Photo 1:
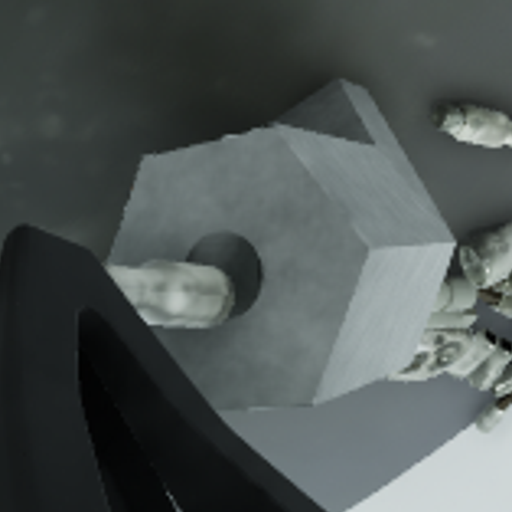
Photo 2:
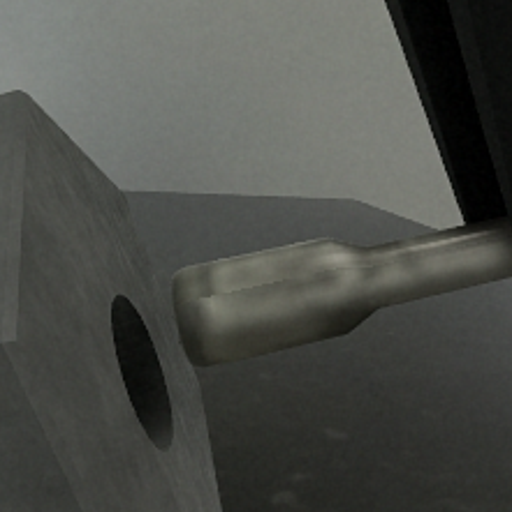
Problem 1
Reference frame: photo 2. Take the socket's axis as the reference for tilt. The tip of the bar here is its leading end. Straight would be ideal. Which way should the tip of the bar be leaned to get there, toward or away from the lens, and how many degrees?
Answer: Away from the lens, 2°
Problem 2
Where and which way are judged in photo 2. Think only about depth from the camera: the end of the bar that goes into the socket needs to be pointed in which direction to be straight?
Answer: Away from the camera
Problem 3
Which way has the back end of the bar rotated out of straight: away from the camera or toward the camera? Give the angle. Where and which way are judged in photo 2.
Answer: Away from the camera, 2°
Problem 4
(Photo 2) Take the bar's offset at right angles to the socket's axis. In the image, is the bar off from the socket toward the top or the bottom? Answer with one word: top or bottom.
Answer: top
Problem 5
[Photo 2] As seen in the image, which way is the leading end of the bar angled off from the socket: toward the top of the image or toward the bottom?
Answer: top
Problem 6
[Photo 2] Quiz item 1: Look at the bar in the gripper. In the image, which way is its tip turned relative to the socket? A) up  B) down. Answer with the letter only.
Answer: A
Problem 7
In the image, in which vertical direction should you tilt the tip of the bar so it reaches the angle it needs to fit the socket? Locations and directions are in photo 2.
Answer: Down
